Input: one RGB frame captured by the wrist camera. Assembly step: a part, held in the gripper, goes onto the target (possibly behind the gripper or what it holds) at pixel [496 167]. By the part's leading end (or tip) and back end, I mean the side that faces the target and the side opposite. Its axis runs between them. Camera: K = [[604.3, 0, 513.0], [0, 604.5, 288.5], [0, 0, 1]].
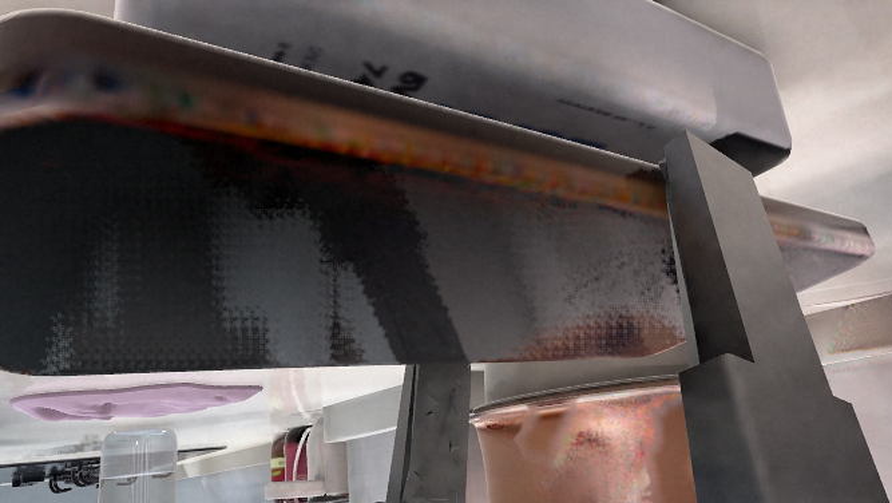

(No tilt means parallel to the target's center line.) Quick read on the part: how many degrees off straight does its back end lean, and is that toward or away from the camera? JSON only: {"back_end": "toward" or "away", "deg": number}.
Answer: {"back_end": "toward", "deg": 6}

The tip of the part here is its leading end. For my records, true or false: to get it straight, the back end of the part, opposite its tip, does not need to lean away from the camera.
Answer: False

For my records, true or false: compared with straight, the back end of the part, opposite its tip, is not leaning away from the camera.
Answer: True

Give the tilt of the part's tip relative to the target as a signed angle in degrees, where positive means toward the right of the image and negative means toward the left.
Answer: -5°

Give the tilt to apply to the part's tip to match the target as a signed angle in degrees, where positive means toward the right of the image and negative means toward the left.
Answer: +5°

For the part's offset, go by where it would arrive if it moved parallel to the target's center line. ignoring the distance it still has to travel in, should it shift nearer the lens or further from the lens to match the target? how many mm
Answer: further from the lens, 7.6 mm

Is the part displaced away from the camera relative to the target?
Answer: No

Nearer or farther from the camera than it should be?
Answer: nearer

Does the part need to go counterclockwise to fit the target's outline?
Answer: Yes

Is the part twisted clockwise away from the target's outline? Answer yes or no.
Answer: Yes

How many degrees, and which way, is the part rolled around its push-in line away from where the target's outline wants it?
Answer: 2° clockwise.

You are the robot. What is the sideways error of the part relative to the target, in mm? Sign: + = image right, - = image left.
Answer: +1.7 mm

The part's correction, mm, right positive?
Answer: -1.7 mm
